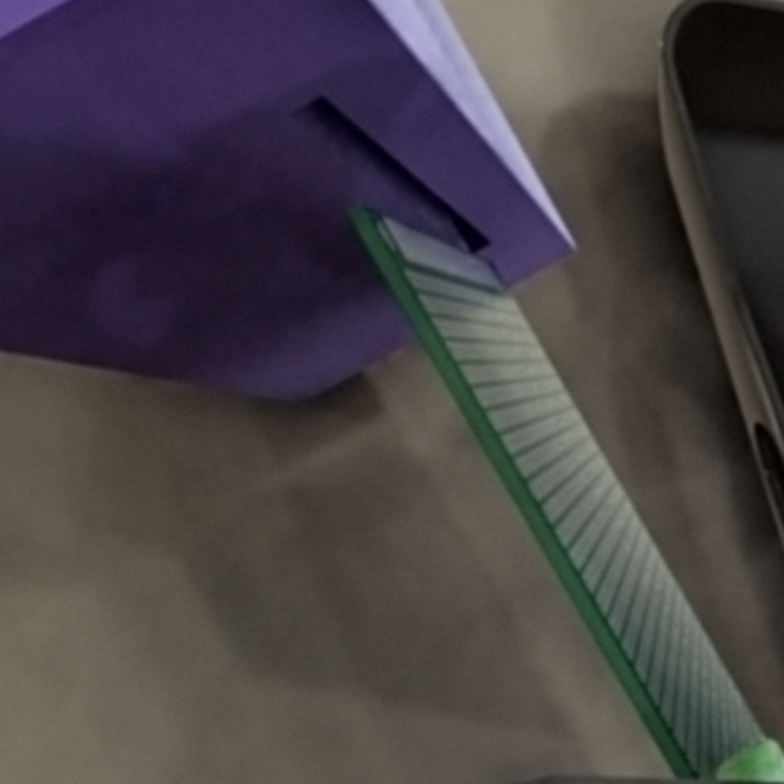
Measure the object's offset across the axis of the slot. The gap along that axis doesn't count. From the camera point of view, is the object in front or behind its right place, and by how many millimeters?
In front, 6 mm
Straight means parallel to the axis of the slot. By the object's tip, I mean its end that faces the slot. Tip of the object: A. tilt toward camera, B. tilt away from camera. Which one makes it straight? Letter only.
B
